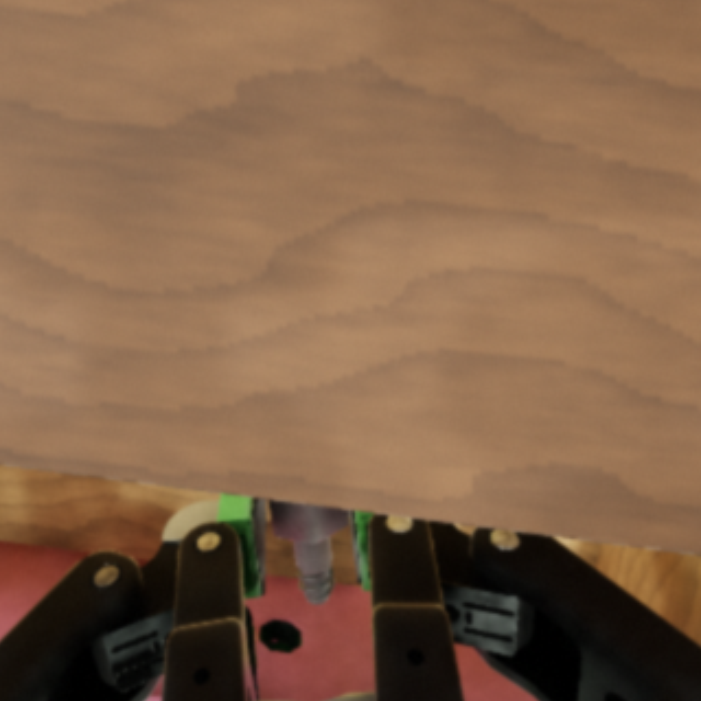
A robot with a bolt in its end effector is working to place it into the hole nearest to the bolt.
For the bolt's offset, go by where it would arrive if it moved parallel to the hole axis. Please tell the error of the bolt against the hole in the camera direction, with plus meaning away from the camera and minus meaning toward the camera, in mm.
+4 mm
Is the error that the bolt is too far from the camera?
Yes
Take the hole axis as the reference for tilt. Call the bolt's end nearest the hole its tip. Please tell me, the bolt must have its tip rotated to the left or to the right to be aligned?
To the left.
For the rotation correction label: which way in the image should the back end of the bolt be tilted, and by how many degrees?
Right, 14°
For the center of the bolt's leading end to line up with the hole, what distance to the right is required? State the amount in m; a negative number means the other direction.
-0.009
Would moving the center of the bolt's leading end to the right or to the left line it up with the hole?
left
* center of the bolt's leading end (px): [318, 598]
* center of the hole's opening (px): [280, 633]
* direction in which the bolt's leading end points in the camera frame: [0.11, 0.98, 0.16]
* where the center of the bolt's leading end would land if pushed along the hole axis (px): [313, 628]
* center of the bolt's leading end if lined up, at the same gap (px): [285, 602]
